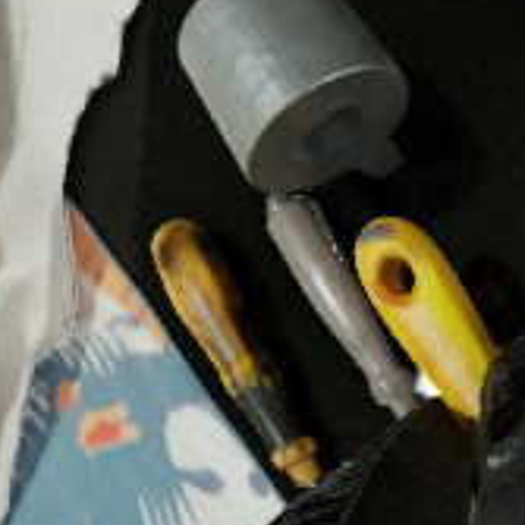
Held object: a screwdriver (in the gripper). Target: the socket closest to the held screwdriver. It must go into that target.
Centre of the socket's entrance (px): (330, 135)
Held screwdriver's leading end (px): (371, 223)
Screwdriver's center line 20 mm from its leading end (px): (415, 291)
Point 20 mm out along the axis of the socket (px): (371, 197)
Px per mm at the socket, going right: 4.0
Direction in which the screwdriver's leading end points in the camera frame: [-0.47, -0.78, 0.41]
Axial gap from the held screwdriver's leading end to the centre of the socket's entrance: 25.5 mm
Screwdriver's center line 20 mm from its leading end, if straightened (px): (415, 292)
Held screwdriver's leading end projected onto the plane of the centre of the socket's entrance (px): (320, 142)
